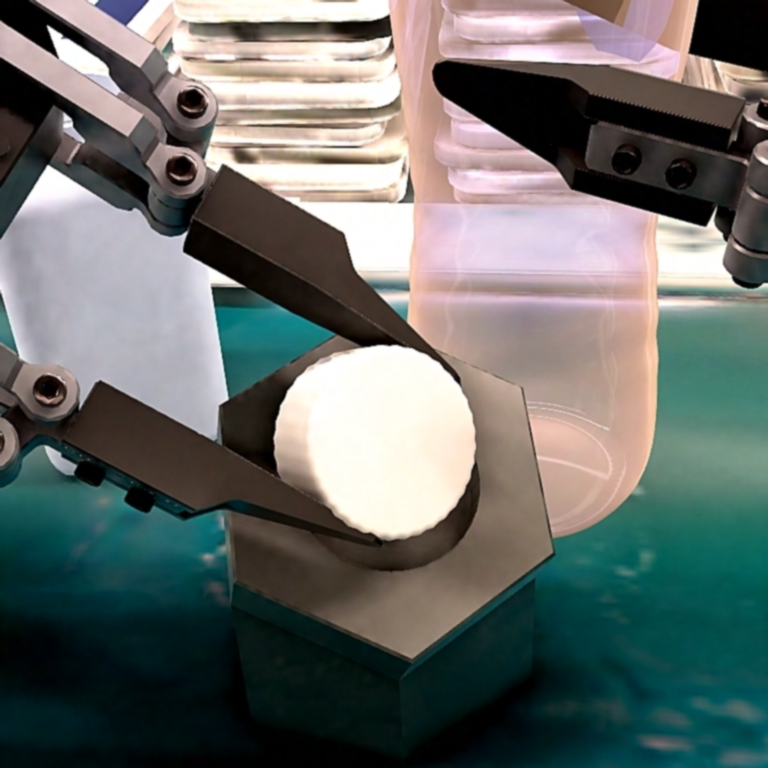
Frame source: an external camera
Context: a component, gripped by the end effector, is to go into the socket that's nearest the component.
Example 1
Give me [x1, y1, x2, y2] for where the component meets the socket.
[60, 320, 490, 750]
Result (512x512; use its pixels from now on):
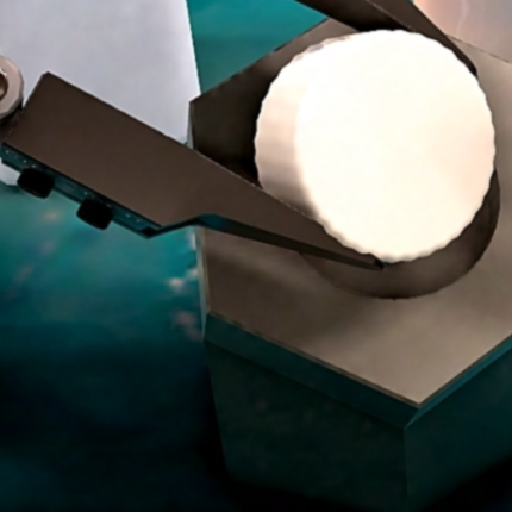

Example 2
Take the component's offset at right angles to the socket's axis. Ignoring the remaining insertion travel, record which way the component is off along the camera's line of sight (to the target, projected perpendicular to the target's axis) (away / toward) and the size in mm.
Away, 1 mm

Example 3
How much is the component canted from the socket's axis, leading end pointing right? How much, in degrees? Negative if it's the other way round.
-27

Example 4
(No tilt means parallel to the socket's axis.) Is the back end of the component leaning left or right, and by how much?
Right, 27°

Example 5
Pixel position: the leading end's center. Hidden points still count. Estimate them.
x=355, y=146

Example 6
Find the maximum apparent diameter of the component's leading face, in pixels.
222 px

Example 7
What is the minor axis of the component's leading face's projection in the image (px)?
195 px

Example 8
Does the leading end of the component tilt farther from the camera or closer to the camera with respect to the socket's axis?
Farther

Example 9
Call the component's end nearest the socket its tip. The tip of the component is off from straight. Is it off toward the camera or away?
away

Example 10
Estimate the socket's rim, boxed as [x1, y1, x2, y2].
[275, 85, 500, 299]

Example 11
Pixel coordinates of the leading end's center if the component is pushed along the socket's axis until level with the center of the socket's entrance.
x=347, y=169

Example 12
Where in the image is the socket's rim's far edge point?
x=424, y=93

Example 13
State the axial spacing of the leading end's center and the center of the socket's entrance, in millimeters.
10 mm

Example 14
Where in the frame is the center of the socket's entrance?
x=389, y=189
